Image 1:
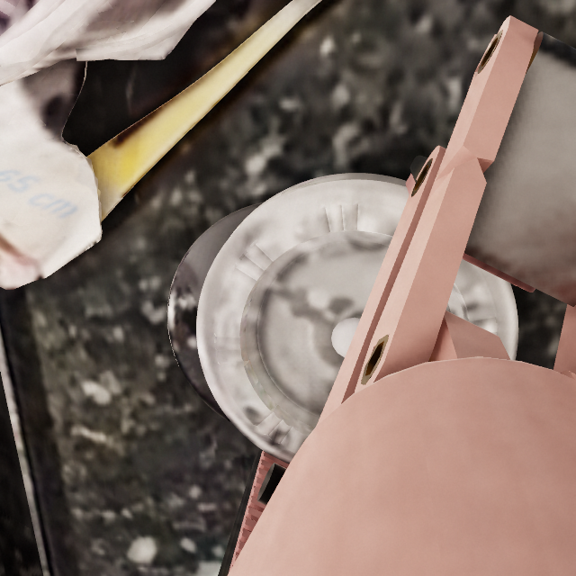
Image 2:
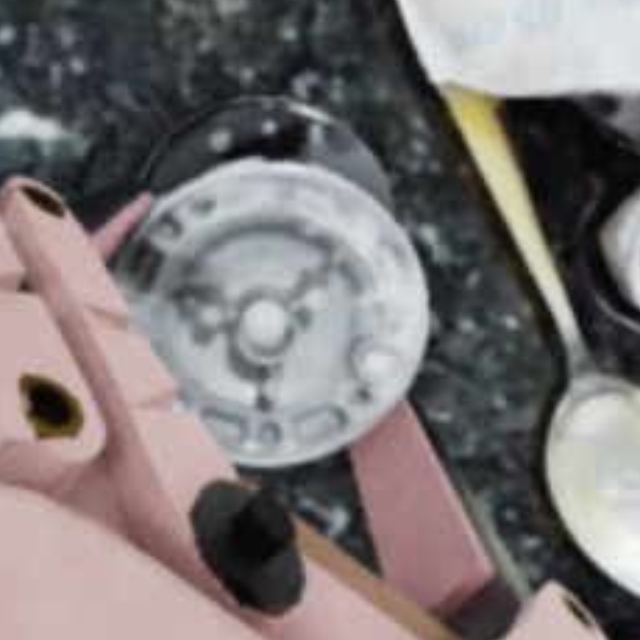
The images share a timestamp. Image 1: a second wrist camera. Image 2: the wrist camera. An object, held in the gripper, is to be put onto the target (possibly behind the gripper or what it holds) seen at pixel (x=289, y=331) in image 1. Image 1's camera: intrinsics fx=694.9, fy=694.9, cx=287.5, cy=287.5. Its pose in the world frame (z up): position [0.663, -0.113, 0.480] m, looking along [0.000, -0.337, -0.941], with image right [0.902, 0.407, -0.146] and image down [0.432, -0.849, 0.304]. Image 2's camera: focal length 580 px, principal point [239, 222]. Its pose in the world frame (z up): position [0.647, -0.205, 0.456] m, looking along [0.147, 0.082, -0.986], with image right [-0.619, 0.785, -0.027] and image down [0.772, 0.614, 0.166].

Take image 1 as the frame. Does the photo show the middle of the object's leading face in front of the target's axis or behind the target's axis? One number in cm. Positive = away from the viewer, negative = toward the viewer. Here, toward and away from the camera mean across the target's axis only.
-0.89

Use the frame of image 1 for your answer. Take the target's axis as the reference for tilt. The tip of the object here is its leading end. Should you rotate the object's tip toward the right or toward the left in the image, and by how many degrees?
Toward the right, 3°

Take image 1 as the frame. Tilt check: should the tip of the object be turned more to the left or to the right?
right

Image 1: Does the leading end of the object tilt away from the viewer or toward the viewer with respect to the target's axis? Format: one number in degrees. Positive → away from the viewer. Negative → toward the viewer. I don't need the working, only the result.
1
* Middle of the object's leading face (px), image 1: [353, 323]
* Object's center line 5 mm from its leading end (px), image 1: [353, 330]
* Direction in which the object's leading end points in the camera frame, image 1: [0.09, -0.30, 0.95]
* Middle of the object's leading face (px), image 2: [264, 306]
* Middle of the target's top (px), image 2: [262, 233]
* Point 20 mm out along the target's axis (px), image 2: [263, 250]
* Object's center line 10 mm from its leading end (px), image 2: [264, 320]
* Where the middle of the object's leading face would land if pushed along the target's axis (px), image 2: [263, 300]
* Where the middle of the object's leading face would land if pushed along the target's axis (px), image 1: [354, 317]

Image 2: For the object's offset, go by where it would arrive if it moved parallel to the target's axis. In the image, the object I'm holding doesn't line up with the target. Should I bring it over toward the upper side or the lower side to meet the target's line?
upper

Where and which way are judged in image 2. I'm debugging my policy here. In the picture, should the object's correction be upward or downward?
Upward
